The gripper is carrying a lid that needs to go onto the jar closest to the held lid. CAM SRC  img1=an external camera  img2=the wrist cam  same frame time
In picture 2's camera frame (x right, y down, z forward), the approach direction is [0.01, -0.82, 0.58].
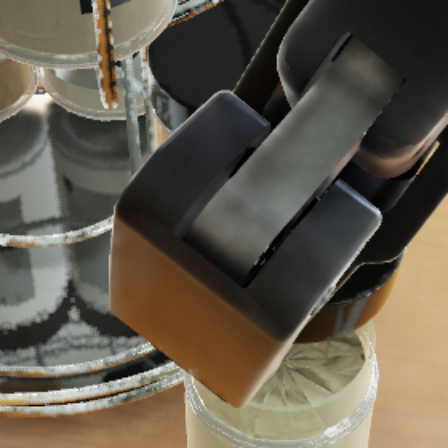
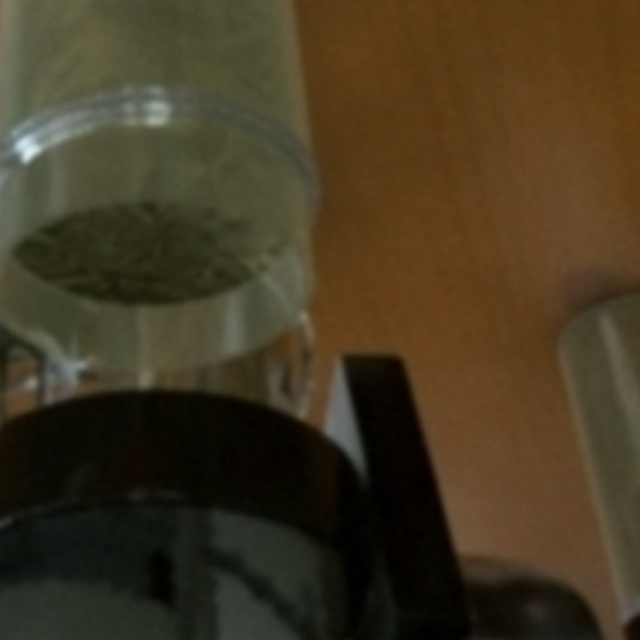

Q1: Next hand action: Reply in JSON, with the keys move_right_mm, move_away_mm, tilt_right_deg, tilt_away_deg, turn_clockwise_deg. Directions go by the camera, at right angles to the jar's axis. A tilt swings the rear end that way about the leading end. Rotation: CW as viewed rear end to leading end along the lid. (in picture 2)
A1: {"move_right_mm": -0.2, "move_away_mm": -0.1, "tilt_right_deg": 1, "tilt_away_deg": 7, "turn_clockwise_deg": 0}
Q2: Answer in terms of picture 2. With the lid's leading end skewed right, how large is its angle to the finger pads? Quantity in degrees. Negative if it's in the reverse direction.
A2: 0
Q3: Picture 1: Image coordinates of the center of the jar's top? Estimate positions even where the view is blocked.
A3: [283, 334]
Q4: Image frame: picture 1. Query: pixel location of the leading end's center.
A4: [286, 250]
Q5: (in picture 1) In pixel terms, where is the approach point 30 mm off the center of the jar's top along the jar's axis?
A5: [287, 242]
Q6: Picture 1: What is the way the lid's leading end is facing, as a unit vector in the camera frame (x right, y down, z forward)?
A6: [-0.21, 0.51, 0.83]
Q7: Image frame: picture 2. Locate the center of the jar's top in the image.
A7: [149, 292]
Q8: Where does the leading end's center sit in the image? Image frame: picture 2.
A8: [155, 504]
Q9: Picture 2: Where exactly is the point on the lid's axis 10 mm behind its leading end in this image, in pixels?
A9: [156, 589]
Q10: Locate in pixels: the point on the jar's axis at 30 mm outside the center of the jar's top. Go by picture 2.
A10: [154, 524]
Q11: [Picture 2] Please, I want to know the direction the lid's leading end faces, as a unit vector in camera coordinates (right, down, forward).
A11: [0.04, -0.74, 0.67]
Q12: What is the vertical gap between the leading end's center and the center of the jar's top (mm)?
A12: 28 mm
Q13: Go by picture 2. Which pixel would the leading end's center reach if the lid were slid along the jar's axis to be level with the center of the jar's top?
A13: [151, 293]
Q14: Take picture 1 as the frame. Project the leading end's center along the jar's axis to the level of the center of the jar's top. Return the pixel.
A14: [282, 335]
